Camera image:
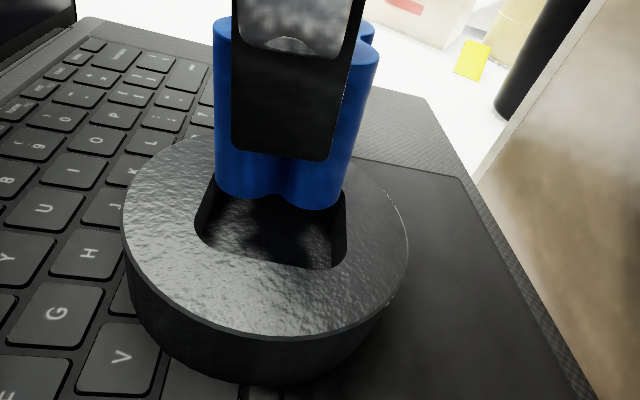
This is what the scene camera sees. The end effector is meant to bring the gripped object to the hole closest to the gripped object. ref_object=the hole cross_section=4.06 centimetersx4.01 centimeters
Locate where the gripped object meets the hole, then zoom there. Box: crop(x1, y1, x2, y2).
crop(130, 10, 420, 300)
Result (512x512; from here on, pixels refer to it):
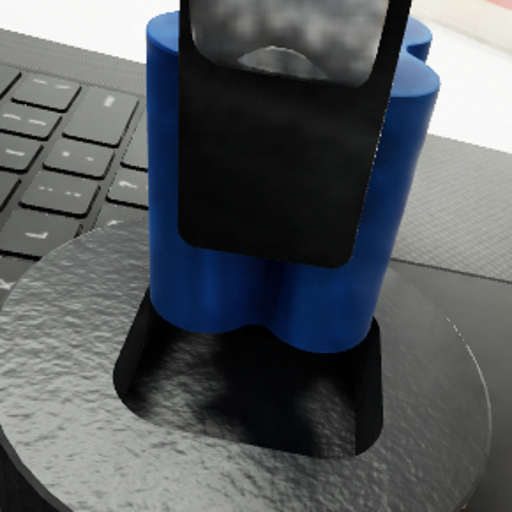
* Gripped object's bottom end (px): [269, 274]
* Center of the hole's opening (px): [261, 346]
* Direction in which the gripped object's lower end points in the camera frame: [-0.17, 0.73, 0.66]
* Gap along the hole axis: 3.9 mm
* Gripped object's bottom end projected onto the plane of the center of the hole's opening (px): [265, 292]
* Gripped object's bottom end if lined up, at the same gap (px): [265, 329]
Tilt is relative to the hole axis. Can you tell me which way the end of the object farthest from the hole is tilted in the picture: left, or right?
Left
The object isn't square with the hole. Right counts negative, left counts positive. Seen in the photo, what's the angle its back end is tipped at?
5°
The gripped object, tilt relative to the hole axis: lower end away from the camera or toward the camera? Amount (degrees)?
Away, 2 degrees
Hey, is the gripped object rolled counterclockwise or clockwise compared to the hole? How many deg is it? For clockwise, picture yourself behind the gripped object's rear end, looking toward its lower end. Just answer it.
Clockwise, 1 degree
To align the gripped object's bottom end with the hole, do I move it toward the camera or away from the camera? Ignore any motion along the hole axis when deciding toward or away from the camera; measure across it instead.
Toward
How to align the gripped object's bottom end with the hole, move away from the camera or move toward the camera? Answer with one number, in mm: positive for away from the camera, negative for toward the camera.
-14.2
